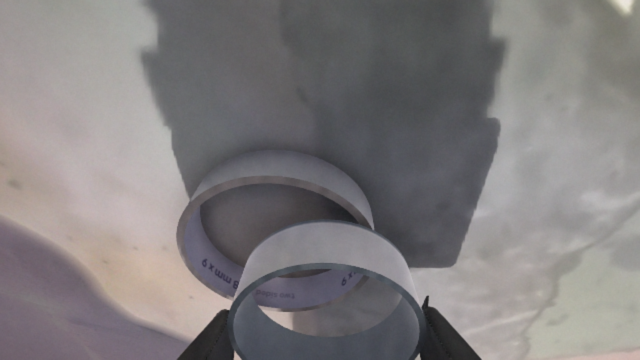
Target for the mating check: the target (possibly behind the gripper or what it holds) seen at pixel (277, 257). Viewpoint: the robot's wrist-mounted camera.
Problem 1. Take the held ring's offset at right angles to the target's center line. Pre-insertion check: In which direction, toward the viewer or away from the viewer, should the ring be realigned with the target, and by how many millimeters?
Toward the viewer, 6.4 mm

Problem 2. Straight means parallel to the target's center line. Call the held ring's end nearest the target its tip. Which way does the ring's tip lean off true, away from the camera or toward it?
Away

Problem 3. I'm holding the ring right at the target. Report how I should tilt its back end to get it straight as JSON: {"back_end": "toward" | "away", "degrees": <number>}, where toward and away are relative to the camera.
{"back_end": "away", "degrees": 8}

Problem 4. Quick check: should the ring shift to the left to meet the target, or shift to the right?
It should shift to the left.

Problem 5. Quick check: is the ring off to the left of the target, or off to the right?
It's off to the right.
